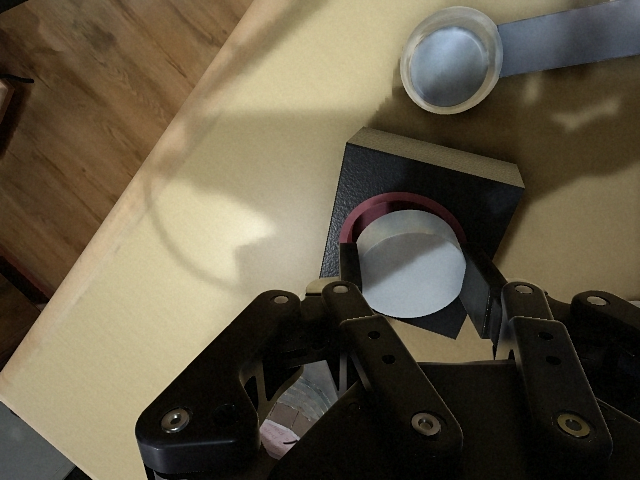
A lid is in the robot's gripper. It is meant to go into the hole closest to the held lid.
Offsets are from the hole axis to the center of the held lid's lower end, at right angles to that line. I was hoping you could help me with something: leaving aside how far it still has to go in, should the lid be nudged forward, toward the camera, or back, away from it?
back
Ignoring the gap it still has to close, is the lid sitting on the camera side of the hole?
Yes
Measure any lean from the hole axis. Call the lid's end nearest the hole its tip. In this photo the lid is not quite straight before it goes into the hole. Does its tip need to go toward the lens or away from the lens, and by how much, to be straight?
Away from the lens, 4°
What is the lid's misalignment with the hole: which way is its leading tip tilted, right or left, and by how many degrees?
Left, 16 degrees
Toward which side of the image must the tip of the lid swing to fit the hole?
Right
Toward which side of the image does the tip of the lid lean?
Left
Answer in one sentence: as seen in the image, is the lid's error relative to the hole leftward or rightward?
Its error is rightward.
